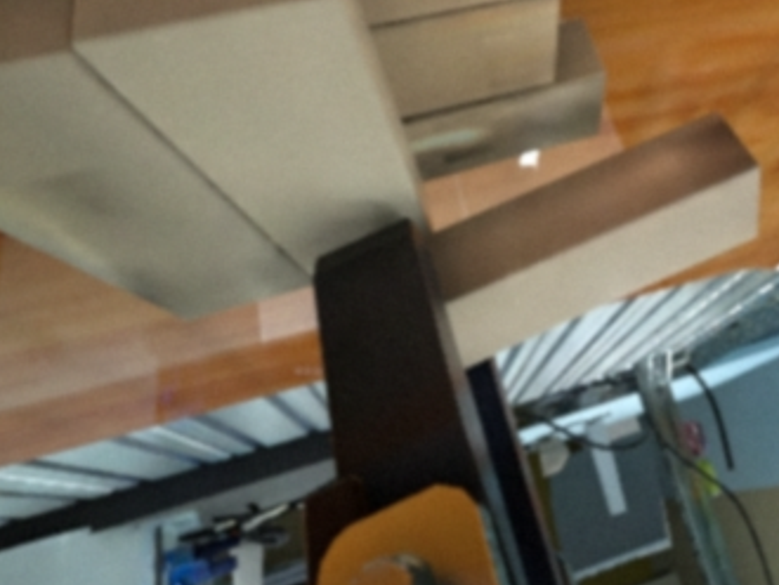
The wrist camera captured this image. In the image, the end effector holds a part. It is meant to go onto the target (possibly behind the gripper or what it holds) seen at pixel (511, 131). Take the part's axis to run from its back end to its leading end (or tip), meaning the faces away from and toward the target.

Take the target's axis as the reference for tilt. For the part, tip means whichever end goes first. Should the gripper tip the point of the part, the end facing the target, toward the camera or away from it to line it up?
Toward the camera
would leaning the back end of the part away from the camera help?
yes
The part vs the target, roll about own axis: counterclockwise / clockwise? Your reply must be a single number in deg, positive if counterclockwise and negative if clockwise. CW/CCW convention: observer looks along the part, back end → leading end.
9
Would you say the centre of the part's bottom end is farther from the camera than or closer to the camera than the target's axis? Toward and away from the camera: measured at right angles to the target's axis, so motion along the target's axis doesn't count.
farther
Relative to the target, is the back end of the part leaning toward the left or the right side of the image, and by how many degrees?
Toward the right side, 4 degrees
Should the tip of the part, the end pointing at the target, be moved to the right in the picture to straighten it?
Yes
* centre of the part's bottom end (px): (543, 224)
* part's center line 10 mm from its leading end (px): (560, 267)
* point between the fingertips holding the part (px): (415, 303)
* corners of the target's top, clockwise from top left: (398, 126), (609, 72), (601, 135), (424, 184)
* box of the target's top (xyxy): [398, 72, 609, 184]
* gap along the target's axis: 19.3 mm
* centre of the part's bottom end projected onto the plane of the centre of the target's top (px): (516, 140)
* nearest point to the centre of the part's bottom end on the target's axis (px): (538, 218)
